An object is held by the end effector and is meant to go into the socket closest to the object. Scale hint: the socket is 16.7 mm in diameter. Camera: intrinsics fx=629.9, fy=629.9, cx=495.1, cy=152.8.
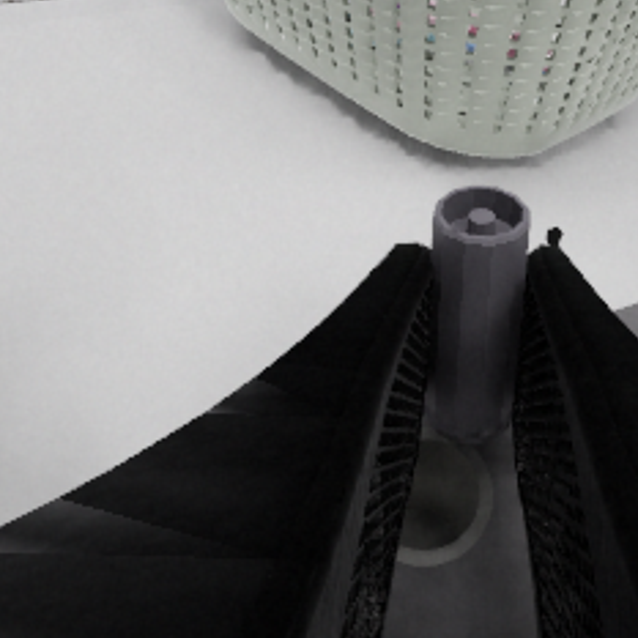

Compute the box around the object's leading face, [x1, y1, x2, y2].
[421, 363, 517, 444]
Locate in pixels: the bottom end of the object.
x=469, y=401
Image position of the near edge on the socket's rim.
x=413, y=549
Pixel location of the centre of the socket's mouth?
x=425, y=490
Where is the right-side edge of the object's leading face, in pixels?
x=517, y=408
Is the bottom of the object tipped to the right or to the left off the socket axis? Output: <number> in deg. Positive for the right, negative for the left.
5
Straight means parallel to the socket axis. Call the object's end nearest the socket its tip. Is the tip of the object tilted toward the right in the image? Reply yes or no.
yes
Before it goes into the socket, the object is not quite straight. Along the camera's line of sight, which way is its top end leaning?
Away from the camera
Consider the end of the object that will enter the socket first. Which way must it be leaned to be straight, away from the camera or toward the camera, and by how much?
Away from the camera, 3°
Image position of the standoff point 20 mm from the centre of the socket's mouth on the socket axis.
x=438, y=411
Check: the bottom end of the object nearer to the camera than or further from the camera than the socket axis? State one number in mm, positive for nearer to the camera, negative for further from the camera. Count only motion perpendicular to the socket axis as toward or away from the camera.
-9.9
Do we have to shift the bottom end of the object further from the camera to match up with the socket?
no
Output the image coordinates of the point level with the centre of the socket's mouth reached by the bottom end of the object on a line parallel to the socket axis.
x=462, y=436
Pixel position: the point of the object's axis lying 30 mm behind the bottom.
x=479, y=250
